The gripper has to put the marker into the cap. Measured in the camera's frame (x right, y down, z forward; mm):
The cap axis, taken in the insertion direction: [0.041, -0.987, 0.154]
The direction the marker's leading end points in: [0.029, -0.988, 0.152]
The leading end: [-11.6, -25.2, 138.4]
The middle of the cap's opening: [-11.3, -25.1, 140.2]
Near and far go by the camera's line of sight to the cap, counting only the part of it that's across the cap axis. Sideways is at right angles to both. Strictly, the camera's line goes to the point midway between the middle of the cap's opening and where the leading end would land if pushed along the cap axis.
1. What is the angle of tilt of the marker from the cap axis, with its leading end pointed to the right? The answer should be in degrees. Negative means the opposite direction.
-1
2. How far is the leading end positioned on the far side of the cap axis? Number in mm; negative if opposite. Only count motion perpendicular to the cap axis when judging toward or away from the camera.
-1.8
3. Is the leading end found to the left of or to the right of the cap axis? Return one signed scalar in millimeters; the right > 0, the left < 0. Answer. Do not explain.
-0.4
